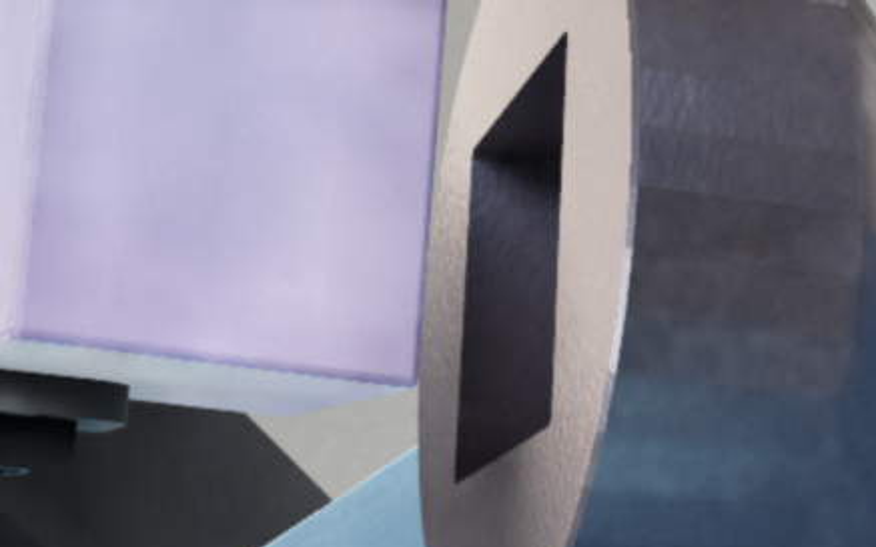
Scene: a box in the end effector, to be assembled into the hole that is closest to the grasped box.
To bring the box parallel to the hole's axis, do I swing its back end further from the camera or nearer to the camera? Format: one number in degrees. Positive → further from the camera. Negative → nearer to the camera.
9
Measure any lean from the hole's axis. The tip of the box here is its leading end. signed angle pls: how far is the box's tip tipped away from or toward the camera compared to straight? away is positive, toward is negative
+9°
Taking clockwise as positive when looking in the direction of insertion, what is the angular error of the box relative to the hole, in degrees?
5°
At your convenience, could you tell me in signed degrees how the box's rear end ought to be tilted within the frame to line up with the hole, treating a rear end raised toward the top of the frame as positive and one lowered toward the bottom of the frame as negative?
-2°
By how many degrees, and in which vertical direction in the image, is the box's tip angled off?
2° down
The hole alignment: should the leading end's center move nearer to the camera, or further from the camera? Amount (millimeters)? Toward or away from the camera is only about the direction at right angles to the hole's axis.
further, 2.6 mm
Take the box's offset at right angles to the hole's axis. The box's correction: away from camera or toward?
Away from the camera.
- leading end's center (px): (365, 217)
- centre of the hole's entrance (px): (507, 270)
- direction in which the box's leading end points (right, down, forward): [0.88, 0.11, 0.46]
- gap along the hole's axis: 21.2 mm
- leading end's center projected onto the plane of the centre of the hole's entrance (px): (516, 236)
